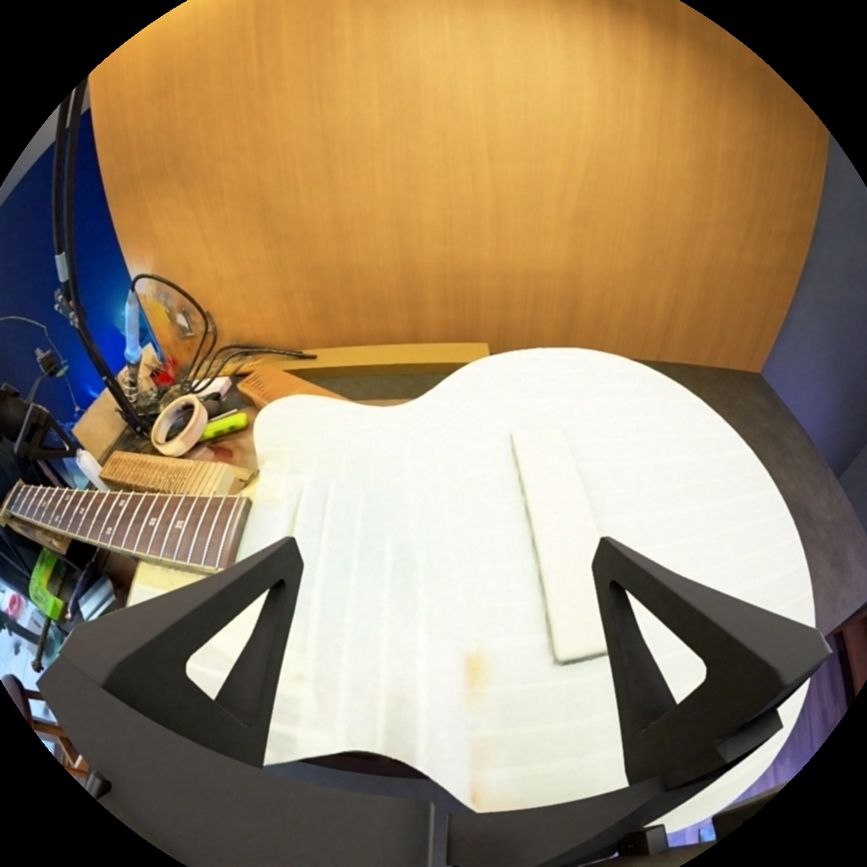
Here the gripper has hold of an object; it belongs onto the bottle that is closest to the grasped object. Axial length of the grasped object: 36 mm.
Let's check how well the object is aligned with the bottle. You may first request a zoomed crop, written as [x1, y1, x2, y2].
[20, 410, 120, 510]
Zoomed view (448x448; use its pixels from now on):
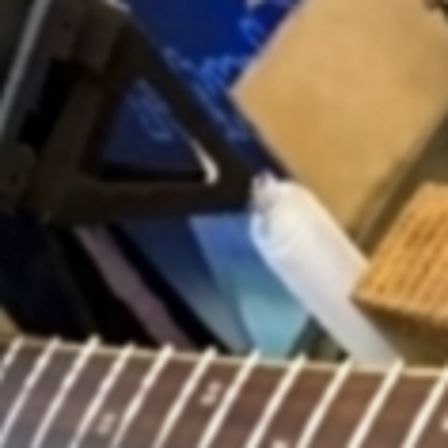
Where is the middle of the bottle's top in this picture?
(257,185)
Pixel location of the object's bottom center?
(240,198)
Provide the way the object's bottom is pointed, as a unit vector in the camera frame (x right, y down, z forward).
[0.05, 0.75, 0.66]
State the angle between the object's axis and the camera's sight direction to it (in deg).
71°
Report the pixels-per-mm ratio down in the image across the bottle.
2.8
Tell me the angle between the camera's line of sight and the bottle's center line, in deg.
69°
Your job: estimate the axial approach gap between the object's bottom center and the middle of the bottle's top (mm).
2.1 mm
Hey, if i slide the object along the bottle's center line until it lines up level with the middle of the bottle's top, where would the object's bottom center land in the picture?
(243,202)
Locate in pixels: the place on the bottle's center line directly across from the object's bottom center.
(253,181)
